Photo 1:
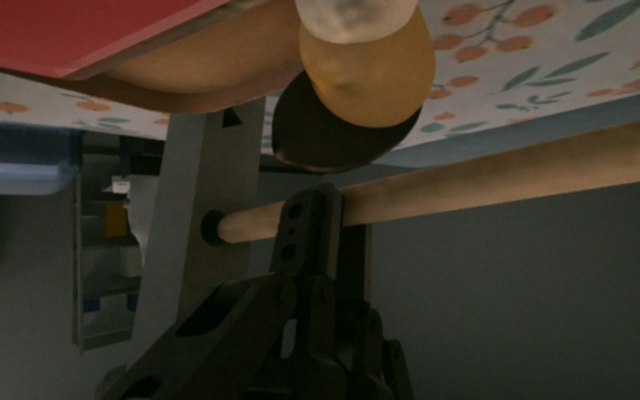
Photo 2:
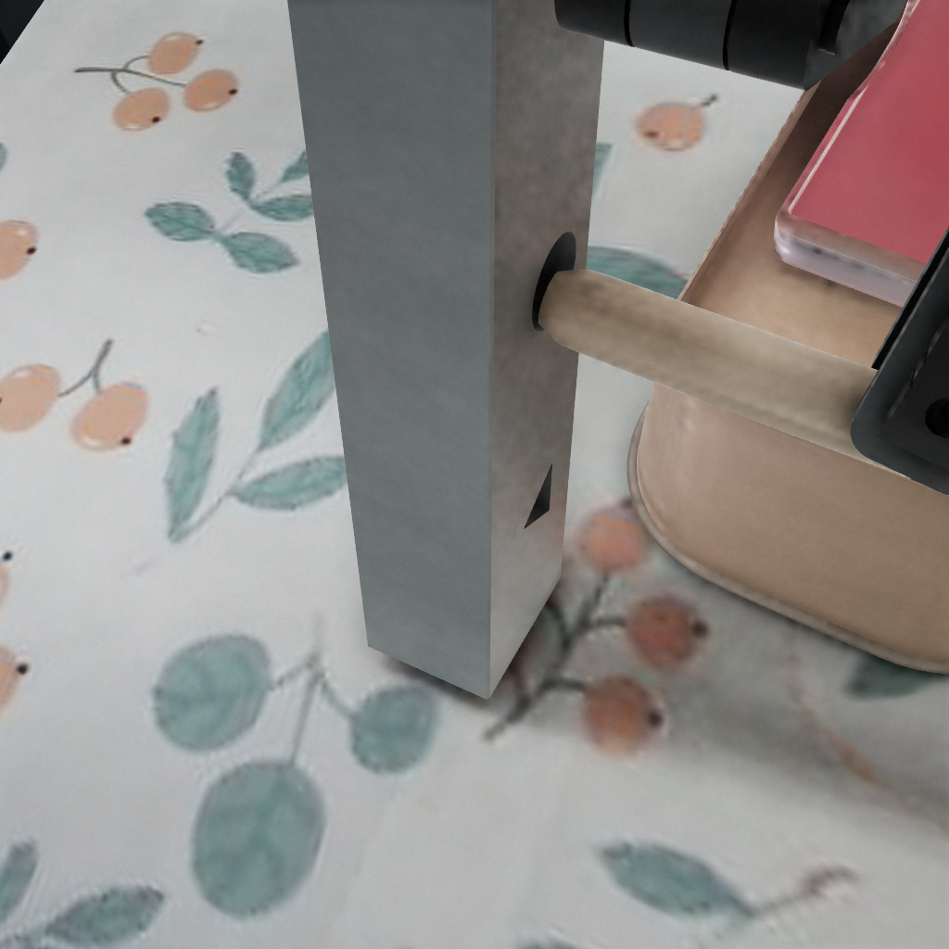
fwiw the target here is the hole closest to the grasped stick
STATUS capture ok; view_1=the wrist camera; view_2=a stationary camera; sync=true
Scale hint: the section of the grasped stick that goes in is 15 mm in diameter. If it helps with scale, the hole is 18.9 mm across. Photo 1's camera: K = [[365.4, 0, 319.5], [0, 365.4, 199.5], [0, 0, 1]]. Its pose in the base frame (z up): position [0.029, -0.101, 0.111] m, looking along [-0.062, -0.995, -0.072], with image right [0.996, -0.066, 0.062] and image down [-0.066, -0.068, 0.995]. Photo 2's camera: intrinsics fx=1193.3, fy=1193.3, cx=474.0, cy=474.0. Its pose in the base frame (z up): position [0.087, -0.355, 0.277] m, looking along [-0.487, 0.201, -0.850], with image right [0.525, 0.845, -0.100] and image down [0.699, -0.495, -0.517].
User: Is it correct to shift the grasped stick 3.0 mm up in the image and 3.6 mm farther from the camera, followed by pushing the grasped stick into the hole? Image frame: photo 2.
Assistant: No. Swing the grasped stick's tail end 4.6° closer to the camera, pivoting on its leading end. Then make that move, and slide it straight in.
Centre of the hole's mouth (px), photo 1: [216, 228]
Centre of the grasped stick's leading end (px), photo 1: [225, 229]
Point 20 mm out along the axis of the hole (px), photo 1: [244, 226]
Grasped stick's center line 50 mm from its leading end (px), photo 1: [299, 215]
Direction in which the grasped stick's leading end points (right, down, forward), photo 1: [-0.80, 0.18, 0.58]
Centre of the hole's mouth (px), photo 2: [554, 282]
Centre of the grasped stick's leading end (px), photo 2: [549, 298]
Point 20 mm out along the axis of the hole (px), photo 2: [657, 314]
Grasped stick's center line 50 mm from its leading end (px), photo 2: [818, 395]
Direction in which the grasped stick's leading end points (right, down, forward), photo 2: [-0.90, -0.37, 0.23]
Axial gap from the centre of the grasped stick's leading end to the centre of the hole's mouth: 1.2 mm
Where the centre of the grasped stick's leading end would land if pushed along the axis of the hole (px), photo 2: [543, 296]
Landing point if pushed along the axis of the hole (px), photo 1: [223, 230]
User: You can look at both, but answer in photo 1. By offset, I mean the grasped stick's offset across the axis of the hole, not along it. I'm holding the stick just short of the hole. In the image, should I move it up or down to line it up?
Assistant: up
